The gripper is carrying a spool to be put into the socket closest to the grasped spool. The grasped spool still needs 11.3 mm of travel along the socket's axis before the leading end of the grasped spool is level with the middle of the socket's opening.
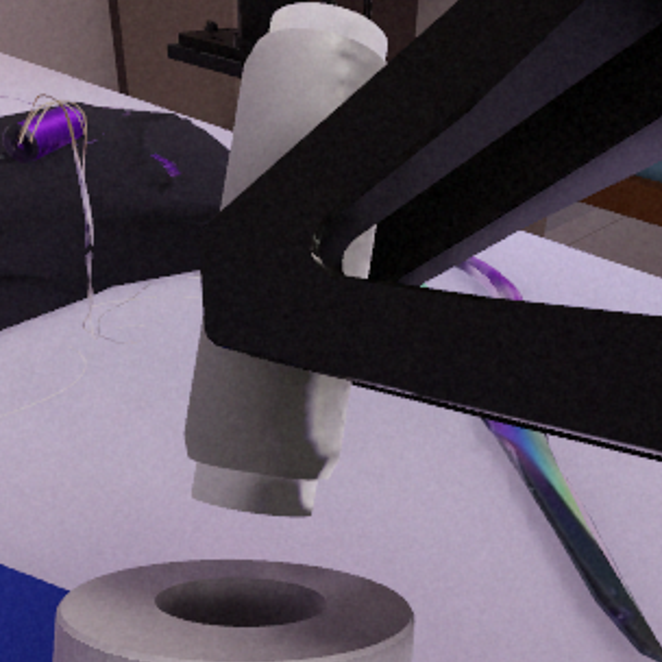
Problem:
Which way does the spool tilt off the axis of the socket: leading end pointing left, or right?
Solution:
Left
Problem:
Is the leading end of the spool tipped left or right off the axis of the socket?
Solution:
Left
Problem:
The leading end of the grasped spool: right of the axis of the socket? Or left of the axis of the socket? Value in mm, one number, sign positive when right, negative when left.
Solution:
0.4
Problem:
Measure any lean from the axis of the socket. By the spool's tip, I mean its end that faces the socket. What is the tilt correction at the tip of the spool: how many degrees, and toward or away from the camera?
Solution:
2° away from the camera
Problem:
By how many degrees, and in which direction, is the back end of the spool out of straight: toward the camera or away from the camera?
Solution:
2°, away from the camera
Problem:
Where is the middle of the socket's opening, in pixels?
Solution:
(242, 599)
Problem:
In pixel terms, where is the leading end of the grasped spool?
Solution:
(251, 505)
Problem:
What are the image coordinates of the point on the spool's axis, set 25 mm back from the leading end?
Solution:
(285, 298)
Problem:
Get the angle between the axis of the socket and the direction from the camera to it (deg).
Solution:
74
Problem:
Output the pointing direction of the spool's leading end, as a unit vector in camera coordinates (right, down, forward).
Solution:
[-0.16, 0.99, -0.05]
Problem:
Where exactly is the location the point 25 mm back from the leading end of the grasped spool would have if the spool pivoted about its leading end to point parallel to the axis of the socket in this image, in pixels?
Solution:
(265, 294)
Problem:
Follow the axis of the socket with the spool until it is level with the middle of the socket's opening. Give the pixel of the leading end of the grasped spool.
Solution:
(245, 600)
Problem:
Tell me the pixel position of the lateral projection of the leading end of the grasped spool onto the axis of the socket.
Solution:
(248, 504)
